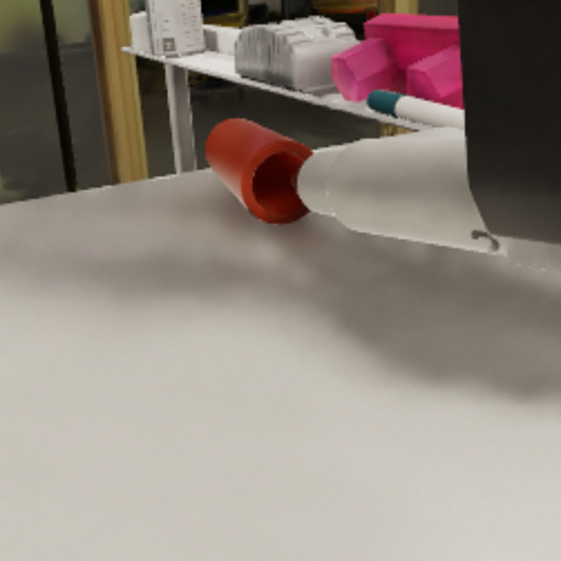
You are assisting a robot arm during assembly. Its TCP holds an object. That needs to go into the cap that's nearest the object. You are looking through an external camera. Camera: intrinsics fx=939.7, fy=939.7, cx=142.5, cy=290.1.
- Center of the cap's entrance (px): (283, 183)
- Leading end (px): (292, 179)
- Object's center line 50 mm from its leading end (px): (460, 192)
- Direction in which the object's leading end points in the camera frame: [-0.31, -0.15, 0.94]
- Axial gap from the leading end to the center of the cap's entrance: 2.8 mm
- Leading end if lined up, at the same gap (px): (287, 187)
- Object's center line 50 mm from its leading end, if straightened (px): (406, 258)
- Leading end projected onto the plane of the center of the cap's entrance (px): (288, 176)
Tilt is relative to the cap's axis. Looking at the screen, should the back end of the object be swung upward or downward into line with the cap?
downward
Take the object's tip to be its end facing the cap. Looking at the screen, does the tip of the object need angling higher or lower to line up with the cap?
Higher
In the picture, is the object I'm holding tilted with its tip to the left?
Yes
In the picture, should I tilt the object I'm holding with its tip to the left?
No
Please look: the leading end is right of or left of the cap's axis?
Right
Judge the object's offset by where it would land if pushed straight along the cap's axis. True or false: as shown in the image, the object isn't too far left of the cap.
True
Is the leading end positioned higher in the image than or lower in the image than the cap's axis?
Higher
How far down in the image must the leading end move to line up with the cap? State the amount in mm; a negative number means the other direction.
1.3
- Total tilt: 13 degrees
